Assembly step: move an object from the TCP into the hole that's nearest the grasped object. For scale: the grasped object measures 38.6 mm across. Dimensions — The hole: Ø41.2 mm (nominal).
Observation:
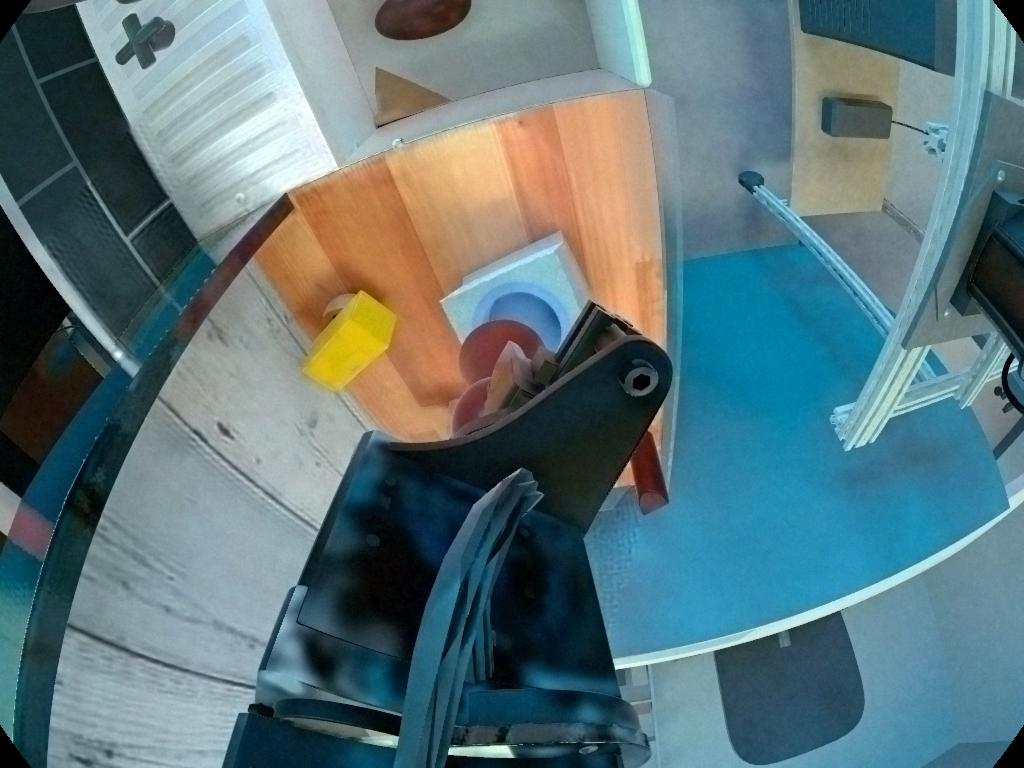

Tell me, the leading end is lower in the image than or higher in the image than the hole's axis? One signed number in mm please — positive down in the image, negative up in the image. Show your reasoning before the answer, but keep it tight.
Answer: Leading end at (503, 361), hole at (520, 331)
Gap along the axis ≈ 34.7 mm
Pushed straight in, it lands at (521, 335)
Its miss has a component of 3.2 px down in the image
Scale that way ≈ 1.86 px/mm
Offset = 3.2 / 1.86 = 1.7 mm
=> 1.7

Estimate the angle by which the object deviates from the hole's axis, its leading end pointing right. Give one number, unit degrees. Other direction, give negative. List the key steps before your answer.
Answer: Leading end at (503, 361)
10 mm back along its center line: (503, 370)
If it were straight, that would be at (497, 371)
The difference has a component of 5.6 px right
At about 2.36 px/mm, that's 5.6 / 2.36 = 2.4 mm
Its rear end leans asin(2.4 / 10) = 14° that way, so its leading end points left
=> -14

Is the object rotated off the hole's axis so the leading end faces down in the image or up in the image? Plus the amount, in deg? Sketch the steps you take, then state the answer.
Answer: Leading end at (503, 361)
10 mm back along its center line: (503, 370)
If it were straight, that would be at (497, 371)
The difference has a component of 1.0 px up in the image
At about 2.21 px/mm, that's 1.0 / 2.21 = 0.5 mm
Its rear end leans asin(0.5 / 10) = 3° that way, so its leading end points down in the image
=> down, 3 degrees

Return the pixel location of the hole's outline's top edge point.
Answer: (521, 292)

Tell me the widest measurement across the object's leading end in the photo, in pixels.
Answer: 89 px

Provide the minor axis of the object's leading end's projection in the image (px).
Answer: 83 px

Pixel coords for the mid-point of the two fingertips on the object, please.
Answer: (499, 409)

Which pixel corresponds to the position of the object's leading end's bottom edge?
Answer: (504, 401)
